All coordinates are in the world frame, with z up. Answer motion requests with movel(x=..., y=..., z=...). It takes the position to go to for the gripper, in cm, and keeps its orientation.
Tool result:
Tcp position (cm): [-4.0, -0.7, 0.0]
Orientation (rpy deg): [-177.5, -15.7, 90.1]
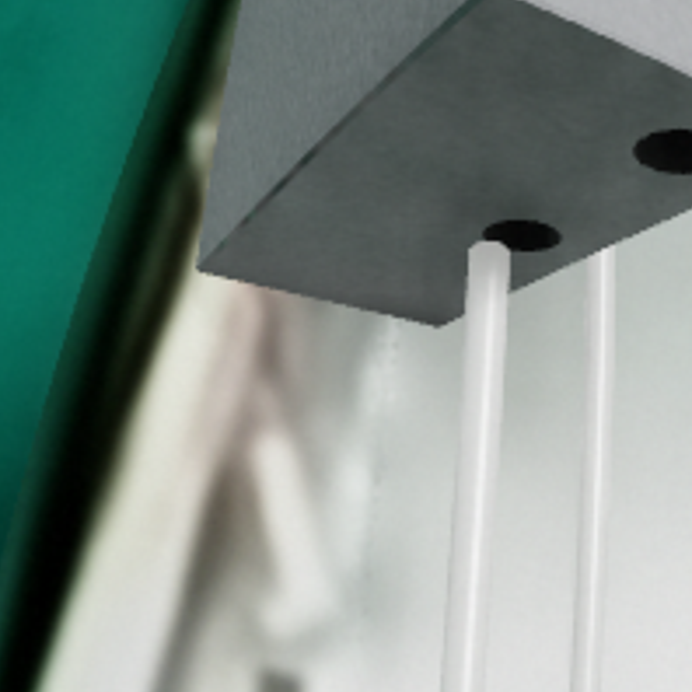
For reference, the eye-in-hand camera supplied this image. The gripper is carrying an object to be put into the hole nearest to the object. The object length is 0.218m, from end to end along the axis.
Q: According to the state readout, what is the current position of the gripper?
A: [-4.0, -0.7, 0.0]
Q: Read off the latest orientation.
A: [-177.5, -15.7, 90.1]
